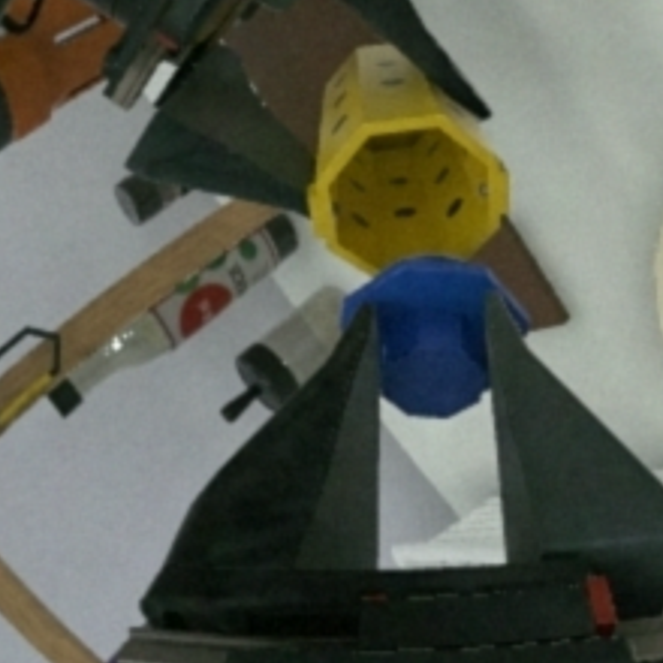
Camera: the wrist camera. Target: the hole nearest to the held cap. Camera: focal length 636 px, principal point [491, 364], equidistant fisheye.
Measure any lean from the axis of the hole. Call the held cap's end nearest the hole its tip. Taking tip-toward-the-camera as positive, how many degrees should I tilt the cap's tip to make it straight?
-4 degrees

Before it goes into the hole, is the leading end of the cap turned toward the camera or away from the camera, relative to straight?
toward

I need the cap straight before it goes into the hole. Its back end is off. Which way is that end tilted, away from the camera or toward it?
Away from the camera.

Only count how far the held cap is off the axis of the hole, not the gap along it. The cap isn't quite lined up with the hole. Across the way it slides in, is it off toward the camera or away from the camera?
away

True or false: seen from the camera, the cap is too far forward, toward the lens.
False

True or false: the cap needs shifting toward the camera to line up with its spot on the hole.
True

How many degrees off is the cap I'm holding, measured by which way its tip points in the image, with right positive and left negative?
8°

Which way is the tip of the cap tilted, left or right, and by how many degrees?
Right, 8 degrees

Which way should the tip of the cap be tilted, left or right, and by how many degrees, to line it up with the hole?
Left, 8 degrees
